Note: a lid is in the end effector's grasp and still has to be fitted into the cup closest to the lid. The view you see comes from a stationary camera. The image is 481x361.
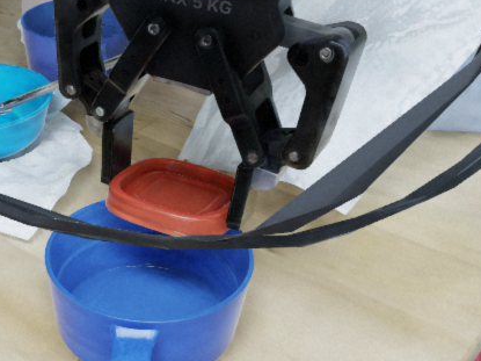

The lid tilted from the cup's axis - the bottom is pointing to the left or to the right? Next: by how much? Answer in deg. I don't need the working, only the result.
left, 5.0 degrees

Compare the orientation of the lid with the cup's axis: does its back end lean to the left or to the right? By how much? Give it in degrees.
right, 5.0 degrees

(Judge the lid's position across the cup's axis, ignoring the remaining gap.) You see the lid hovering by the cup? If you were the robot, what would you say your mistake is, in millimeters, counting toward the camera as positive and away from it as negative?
-29.5 mm

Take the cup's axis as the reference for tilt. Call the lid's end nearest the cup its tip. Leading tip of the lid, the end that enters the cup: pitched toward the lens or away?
Toward the lens

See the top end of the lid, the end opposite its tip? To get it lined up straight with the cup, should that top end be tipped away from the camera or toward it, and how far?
Toward the camera, 7.0 degrees.
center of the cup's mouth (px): [147, 251]
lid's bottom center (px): [177, 205]
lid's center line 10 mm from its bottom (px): [180, 189]
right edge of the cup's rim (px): [249, 256]
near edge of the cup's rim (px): [142, 318]
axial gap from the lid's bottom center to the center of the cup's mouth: 9.1 mm
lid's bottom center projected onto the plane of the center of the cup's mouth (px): [176, 219]
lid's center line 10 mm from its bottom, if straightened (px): [178, 189]
